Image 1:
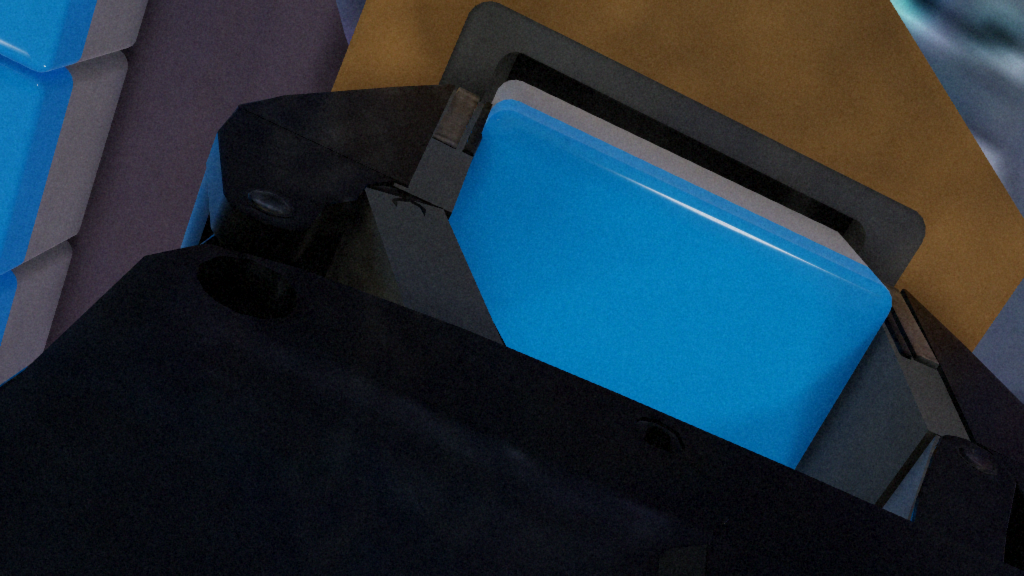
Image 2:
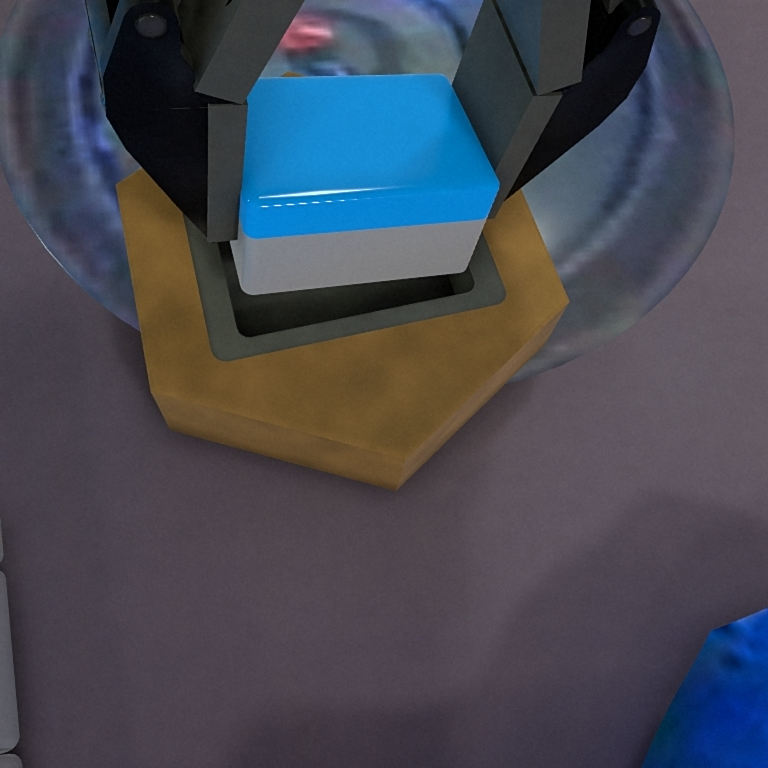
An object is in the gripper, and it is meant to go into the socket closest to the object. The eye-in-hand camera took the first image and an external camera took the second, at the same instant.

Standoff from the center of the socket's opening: 0.56 cm
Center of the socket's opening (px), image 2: [339, 240]
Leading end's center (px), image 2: [340, 225]
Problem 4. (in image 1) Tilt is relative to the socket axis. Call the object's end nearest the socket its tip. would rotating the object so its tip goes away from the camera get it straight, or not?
no
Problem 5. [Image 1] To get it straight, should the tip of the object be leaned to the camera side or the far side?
Lean it 5° to the camera side.
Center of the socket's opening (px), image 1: [622, 261]
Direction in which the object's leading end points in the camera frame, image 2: [-0.18, 0.53, 0.83]
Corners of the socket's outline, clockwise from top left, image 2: [206, 192], [426, 155], [477, 290], [239, 339]
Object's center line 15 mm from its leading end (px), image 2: [349, 175]
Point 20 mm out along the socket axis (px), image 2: [341, 185]
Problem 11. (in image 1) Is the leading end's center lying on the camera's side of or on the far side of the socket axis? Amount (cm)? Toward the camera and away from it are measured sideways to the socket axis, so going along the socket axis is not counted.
0.03 cm to the camera's side
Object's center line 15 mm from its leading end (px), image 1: [624, 307]
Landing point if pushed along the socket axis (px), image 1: [623, 260]
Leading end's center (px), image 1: [618, 273]
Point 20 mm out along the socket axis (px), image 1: [602, 311]
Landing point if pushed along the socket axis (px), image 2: [339, 239]
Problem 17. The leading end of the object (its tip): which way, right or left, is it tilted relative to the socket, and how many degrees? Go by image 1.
Left, 9°
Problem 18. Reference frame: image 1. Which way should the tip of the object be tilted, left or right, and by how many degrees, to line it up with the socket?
Right, 9 degrees
